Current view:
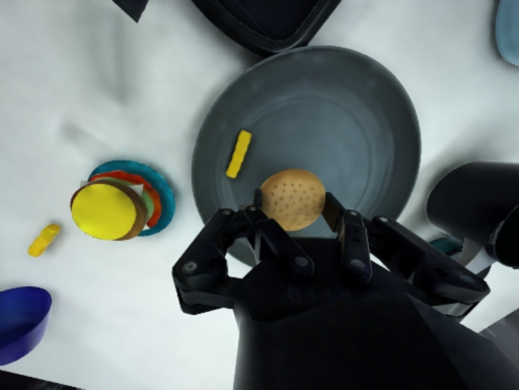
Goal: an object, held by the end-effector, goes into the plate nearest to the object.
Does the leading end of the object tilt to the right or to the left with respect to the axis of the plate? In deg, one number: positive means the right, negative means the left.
+5

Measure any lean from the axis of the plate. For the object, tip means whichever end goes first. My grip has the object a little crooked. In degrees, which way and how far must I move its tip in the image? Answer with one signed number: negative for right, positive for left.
5°

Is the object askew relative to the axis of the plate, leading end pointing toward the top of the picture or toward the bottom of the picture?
up

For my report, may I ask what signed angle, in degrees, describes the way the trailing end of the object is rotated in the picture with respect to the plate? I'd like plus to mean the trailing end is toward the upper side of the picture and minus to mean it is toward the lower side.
-7°

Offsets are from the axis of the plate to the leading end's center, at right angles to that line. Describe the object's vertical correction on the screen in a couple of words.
Move it up

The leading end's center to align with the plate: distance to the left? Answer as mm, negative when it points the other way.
-23.4

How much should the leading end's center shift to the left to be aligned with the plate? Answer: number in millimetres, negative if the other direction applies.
-23.4

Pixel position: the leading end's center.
[290, 199]

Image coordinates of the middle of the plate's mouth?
[309, 187]

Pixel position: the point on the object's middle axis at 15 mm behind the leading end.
[293, 206]

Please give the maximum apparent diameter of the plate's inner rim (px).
238 px

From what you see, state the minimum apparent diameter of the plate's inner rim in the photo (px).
210 px

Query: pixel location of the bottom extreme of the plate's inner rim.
[299, 274]

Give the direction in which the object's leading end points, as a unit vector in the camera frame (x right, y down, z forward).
[0.00, -0.45, 0.89]

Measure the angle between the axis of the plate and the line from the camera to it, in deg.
28°

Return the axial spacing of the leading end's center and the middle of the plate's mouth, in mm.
11.3 mm

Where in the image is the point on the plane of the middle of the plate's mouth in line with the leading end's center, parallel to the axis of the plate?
[287, 195]
